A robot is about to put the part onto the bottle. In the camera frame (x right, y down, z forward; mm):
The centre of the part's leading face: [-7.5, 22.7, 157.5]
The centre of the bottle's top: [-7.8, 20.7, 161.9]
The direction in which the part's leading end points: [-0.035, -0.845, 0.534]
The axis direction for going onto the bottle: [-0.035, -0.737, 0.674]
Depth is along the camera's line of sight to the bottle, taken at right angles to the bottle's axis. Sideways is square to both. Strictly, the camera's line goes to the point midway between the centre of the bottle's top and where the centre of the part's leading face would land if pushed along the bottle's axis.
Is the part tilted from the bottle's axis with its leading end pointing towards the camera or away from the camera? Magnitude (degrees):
Towards, 10.2 degrees
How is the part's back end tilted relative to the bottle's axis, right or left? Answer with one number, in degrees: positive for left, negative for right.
-0.3
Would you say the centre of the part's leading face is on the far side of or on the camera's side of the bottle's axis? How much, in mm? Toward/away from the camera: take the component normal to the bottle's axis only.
Camera's side, 1.8 mm
